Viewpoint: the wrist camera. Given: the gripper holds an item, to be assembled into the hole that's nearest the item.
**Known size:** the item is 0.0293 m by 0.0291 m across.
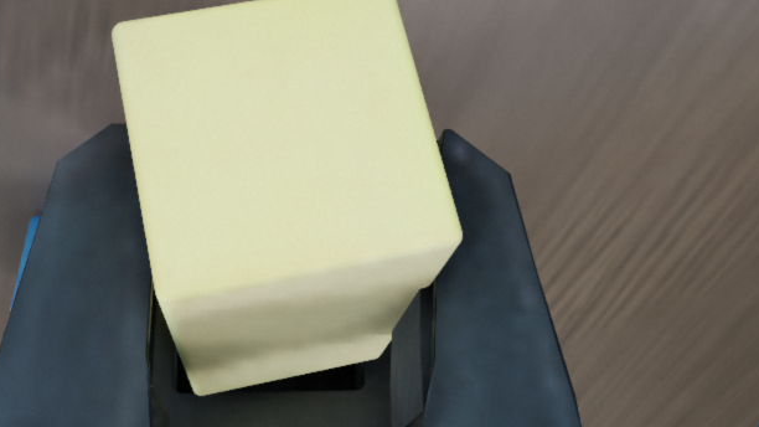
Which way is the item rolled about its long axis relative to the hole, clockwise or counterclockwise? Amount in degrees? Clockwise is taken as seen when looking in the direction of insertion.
Counterclockwise, 11°
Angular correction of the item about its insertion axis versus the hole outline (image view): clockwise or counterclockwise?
clockwise
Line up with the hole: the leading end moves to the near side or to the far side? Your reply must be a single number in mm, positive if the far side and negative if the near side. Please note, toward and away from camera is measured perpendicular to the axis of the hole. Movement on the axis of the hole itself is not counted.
-0.4
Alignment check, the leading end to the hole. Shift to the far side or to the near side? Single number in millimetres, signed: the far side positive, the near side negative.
-0.4
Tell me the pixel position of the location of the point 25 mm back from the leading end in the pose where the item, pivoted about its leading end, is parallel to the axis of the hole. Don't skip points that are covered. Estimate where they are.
(277, 220)
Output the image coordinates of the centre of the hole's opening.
(268, 299)
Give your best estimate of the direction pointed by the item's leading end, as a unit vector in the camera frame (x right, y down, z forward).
[-0.06, 0.34, 0.94]
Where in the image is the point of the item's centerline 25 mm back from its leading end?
(273, 239)
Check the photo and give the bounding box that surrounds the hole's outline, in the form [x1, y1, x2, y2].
[172, 215, 365, 393]
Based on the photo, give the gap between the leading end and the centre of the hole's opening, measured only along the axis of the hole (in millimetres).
5.3 mm
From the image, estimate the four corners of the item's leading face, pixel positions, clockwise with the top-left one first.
(162, 216), (339, 183), (382, 358), (194, 398)
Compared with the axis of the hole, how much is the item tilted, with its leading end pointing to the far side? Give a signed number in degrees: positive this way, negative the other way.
6
